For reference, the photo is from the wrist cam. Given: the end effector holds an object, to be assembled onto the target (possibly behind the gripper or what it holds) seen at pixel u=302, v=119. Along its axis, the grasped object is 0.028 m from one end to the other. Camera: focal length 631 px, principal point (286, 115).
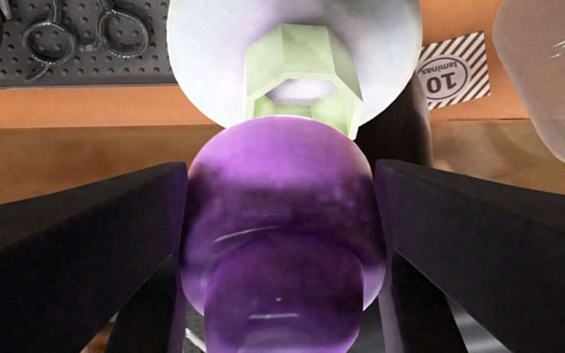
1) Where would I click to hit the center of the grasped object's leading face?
(279, 183)
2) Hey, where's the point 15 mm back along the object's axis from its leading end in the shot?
(283, 264)
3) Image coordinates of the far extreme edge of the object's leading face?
(285, 243)
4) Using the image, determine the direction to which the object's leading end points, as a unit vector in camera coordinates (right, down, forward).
[-0.04, -0.62, 0.78]
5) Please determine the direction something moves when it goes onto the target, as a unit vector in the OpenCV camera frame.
[-0.05, -0.66, 0.75]
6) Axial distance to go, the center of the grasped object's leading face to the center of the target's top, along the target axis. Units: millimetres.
20.3 mm
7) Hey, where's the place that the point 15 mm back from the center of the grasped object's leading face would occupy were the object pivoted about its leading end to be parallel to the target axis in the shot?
(283, 267)
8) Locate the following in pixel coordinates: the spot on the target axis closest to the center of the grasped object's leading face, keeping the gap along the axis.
(311, 205)
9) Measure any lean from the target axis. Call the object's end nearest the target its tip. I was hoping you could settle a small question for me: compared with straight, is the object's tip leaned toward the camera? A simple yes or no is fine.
No
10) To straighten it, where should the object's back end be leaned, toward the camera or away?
It should be leaned away from the camera.
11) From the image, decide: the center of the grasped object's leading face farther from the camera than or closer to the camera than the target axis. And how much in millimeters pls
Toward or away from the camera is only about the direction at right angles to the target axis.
5.6 mm closer
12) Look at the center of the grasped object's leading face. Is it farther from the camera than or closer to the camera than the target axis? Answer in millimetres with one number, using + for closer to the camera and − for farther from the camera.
5.6
